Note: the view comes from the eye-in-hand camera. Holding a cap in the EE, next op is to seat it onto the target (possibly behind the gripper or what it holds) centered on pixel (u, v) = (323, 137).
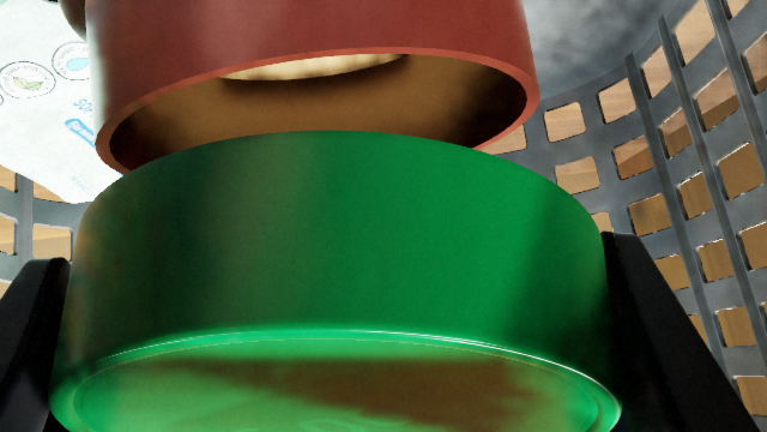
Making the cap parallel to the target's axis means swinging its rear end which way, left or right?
right

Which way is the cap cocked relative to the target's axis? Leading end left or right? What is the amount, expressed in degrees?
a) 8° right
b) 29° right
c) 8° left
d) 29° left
a

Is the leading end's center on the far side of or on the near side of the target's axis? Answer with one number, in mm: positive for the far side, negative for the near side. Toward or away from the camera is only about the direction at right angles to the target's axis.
0.6

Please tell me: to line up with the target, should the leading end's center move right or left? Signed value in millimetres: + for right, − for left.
-0.2

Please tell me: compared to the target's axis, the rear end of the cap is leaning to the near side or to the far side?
near side

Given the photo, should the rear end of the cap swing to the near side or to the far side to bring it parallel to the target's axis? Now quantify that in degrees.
far side, 18°

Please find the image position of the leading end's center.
(343, 275)

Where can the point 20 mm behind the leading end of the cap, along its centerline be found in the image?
(339, 426)

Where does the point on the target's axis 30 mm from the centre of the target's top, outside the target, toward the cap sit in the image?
(352, 358)

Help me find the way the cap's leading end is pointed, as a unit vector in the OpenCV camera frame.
[0.00, -0.87, 0.49]

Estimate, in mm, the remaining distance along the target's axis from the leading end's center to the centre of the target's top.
19.1 mm

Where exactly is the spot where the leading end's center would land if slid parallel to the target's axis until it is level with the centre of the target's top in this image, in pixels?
(325, 138)
